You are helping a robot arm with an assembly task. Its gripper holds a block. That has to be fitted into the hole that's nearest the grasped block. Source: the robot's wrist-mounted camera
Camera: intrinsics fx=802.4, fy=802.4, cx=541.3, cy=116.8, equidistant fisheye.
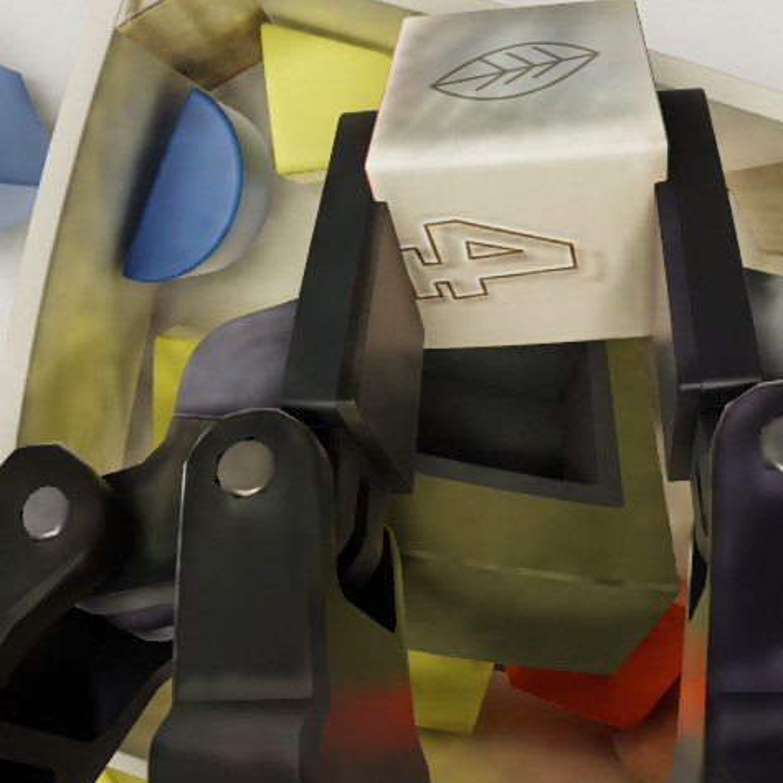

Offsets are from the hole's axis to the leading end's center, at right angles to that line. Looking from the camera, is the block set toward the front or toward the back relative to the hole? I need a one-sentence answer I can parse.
It is set toward the front.
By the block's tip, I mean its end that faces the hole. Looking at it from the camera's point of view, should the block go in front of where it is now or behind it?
behind
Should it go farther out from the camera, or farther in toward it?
Farther out from the camera, 1 mm.
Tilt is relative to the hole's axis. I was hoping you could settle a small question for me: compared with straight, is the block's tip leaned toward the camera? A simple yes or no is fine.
No
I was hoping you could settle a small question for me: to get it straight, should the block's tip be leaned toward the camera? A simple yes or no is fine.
Yes
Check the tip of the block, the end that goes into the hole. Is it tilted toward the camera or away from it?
Away from it
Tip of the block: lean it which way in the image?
Left
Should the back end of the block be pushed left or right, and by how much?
Right, 18.3°
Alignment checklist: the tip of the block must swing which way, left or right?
left
